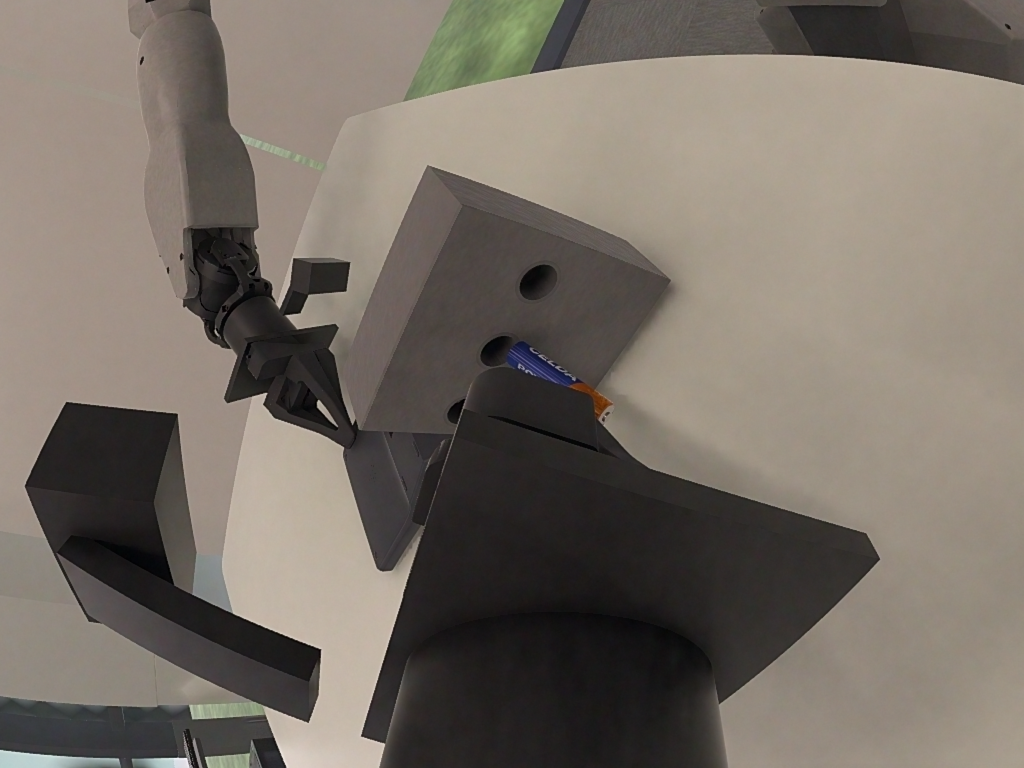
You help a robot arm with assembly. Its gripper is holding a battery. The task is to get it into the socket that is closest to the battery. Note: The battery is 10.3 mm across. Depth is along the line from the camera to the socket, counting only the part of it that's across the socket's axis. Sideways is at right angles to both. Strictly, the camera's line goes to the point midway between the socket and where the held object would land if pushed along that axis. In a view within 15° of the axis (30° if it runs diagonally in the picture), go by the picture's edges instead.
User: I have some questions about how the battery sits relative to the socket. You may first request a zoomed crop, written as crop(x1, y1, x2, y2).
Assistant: crop(450, 300, 590, 440)
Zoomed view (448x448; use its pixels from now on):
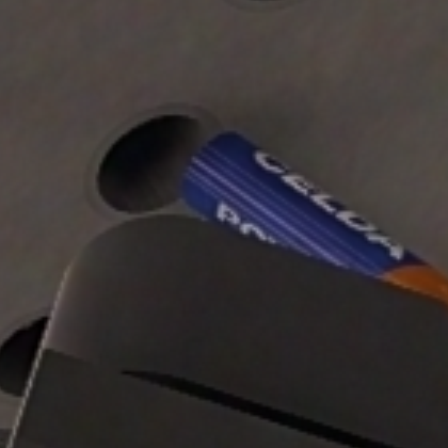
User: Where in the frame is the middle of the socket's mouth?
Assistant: (155, 165)
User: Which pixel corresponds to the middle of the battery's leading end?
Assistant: (209, 167)
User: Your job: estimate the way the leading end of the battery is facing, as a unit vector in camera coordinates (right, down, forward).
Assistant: [-0.69, -0.52, 0.51]
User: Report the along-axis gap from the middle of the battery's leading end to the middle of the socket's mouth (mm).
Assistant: 3 mm
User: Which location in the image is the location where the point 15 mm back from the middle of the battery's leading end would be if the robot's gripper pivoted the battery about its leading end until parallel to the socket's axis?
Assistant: (265, 251)
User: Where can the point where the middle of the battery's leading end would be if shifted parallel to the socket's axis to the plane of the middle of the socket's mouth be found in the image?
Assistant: (198, 150)
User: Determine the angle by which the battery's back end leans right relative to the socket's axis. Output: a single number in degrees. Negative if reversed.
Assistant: 18
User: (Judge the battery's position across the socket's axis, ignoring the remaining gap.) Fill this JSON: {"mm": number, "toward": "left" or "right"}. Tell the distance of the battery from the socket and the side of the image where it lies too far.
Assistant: {"mm": 5, "toward": "right"}
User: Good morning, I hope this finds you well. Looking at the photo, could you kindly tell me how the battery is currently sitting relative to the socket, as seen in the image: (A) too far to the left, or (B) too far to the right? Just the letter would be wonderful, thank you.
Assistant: B
